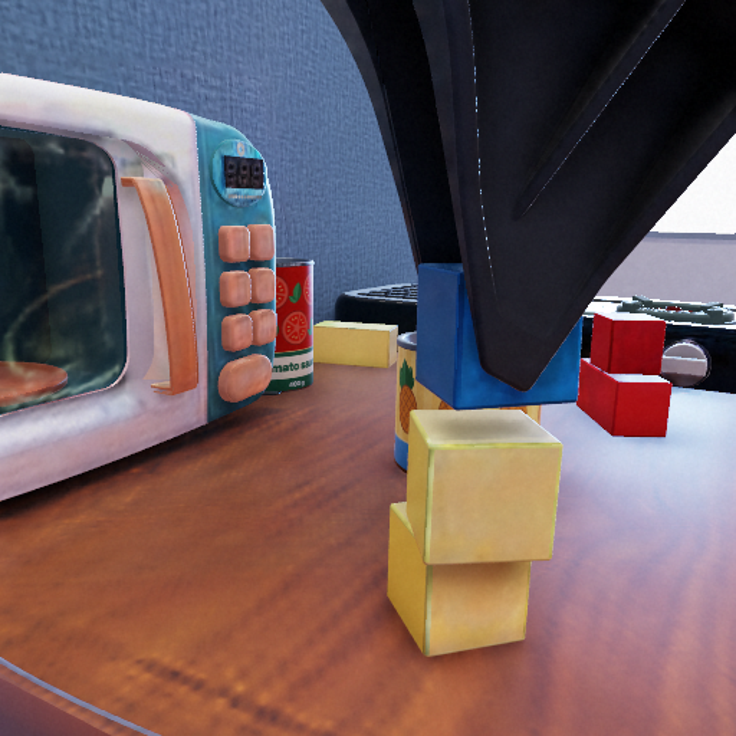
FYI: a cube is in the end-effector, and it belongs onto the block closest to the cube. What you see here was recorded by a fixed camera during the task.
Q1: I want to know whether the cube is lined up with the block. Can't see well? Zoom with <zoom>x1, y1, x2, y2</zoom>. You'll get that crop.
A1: <zoom>320, 250, 640, 570</zoom>
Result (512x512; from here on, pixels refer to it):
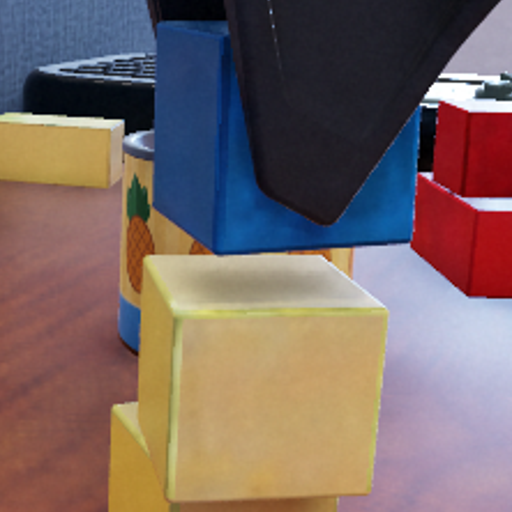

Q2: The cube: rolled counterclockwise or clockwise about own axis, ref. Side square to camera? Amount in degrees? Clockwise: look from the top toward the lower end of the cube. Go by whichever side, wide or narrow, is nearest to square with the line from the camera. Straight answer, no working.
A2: Counterclockwise, 24 degrees

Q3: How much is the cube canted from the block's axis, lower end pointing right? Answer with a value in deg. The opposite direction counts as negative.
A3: +1

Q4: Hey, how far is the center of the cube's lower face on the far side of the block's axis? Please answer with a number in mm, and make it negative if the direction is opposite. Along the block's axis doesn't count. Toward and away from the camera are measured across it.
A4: -1.1

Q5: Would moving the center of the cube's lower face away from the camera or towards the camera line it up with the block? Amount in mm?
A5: Away, 1.1 mm

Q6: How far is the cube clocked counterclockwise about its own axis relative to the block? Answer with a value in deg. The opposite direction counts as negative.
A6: +6

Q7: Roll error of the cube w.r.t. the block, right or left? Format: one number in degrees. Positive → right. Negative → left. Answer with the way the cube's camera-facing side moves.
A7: +6

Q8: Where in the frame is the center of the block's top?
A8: (255, 279)

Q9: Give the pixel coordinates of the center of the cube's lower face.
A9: (274, 226)

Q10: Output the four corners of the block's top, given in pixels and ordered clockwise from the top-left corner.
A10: (137, 254), (321, 252), (393, 308), (175, 312)

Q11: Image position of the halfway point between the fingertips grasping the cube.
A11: (249, 185)

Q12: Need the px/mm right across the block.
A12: 6.7

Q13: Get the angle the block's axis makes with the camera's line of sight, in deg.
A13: 73 degrees

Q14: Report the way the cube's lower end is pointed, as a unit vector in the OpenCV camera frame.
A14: [-0.01, 0.98, 0.21]

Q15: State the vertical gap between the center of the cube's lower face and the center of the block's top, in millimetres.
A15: 8.7 mm

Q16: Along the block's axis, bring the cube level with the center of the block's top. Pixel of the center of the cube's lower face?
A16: (271, 282)
